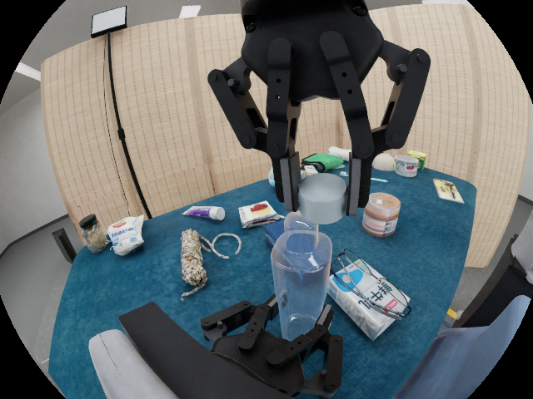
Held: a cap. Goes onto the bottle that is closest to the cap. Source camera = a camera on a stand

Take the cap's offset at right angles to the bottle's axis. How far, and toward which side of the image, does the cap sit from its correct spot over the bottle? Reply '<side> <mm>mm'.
right 15.9mm
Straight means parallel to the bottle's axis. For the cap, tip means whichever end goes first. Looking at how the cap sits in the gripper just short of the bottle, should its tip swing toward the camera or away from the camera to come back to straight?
Its tip should swing 11° toward the camera.
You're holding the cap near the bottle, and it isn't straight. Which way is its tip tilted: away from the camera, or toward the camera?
away
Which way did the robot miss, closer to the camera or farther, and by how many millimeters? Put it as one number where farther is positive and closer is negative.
-2.3 mm
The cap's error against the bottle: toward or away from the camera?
Toward
